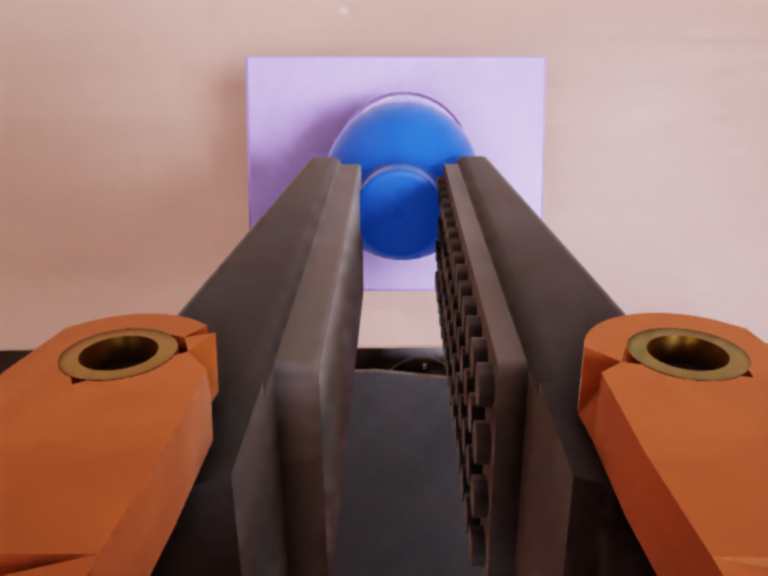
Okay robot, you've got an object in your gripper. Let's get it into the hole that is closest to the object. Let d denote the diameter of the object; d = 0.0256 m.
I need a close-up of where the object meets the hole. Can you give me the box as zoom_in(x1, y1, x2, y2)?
zoom_in(270, 40, 530, 300)
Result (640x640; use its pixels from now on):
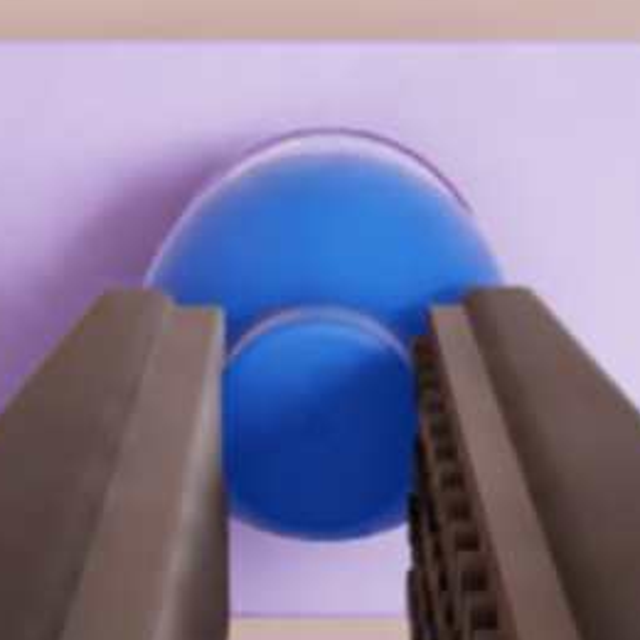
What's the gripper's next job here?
Swing the object's rear end 3 degrees right and 15 degrees toward the top of the picture, pivoting on its leading end. Then push it straight in.
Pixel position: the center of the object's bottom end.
(330, 288)
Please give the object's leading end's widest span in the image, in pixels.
303
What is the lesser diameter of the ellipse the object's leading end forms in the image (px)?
300
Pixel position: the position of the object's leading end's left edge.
(179, 287)
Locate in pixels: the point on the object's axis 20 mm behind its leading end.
(325, 346)
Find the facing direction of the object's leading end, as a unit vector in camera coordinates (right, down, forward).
[0.04, -0.36, 0.93]
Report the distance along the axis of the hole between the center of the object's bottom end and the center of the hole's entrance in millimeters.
Can't tell exactly from nearly end-on: probably 0 to 13 mm. A look from the side would help.
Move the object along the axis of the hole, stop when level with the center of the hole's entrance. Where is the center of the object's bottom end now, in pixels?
(326, 294)
